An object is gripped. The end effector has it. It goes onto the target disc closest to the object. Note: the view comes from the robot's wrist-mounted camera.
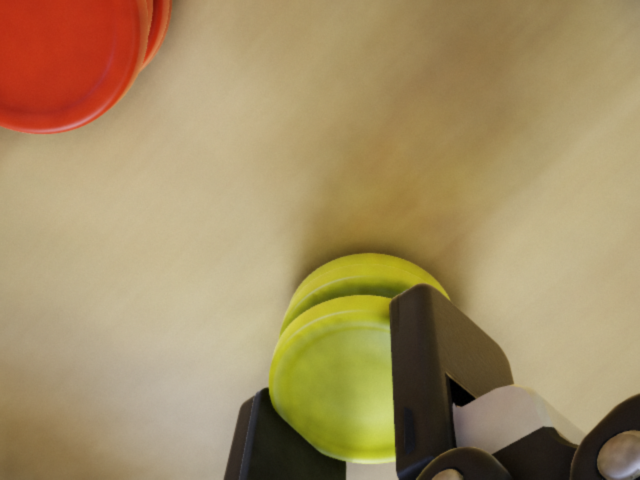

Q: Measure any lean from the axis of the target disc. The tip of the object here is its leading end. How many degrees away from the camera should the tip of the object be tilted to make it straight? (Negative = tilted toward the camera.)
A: 4°

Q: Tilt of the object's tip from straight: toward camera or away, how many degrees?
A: Toward, 4°

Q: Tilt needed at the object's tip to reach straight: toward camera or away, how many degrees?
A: Away, 4°
